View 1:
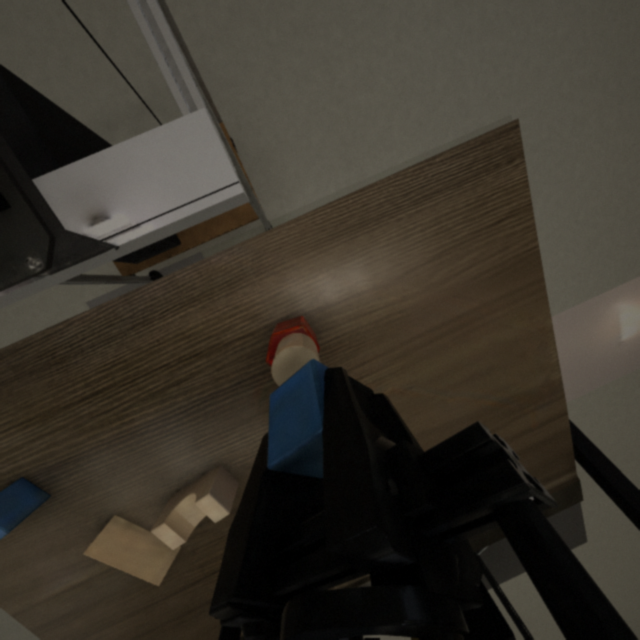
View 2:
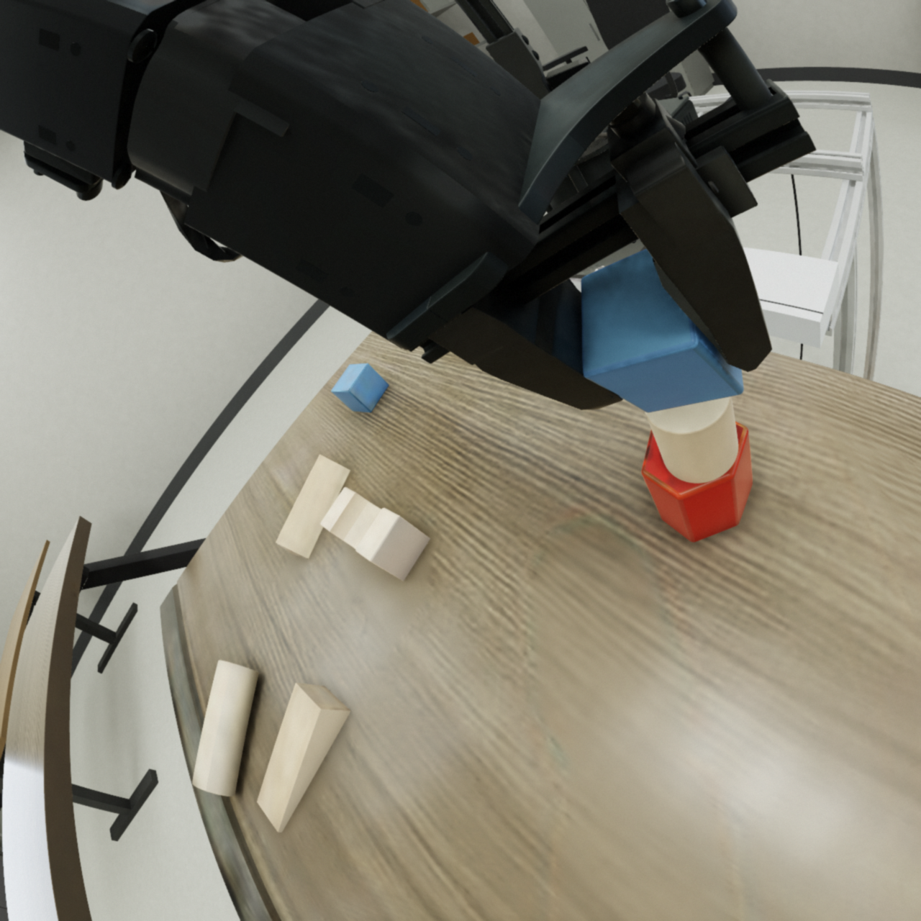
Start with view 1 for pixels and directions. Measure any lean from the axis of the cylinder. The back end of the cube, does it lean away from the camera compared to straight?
Yes
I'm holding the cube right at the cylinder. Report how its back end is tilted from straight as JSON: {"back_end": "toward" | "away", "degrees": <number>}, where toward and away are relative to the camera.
{"back_end": "away", "degrees": 24}
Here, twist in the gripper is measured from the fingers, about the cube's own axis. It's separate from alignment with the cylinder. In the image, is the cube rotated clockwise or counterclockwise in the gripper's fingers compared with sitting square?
clockwise
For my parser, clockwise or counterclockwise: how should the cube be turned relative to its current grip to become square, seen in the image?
counterclockwise
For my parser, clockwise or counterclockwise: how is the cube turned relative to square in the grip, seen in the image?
clockwise
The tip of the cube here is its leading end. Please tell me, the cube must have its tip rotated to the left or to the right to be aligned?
To the right.
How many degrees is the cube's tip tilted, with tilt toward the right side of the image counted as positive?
-4°
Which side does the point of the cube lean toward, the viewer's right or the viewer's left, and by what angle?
The viewer's left, 4°
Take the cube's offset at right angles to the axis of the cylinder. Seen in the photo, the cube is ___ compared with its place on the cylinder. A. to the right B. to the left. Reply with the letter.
A
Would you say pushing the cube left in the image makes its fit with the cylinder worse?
No
